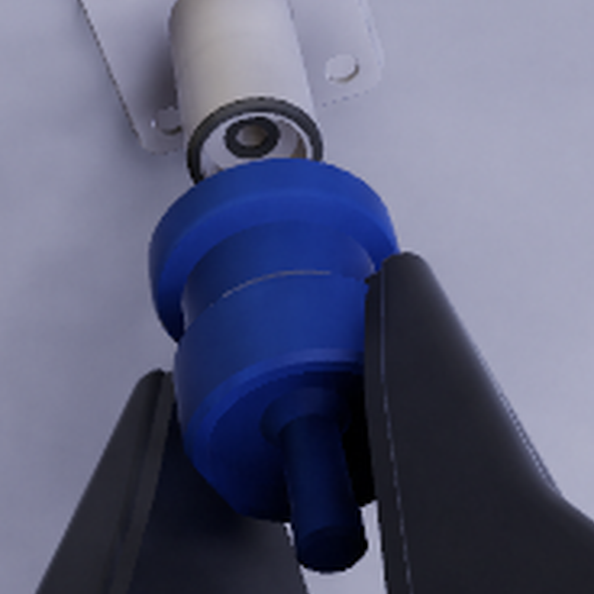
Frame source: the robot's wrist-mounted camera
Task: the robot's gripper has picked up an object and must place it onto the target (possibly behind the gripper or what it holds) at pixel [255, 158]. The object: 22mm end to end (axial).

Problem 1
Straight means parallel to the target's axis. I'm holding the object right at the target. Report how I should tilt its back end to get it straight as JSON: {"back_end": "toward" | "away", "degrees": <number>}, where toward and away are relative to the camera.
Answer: {"back_end": "toward", "degrees": 3}
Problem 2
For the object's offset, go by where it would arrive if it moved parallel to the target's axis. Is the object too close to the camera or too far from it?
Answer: Too close
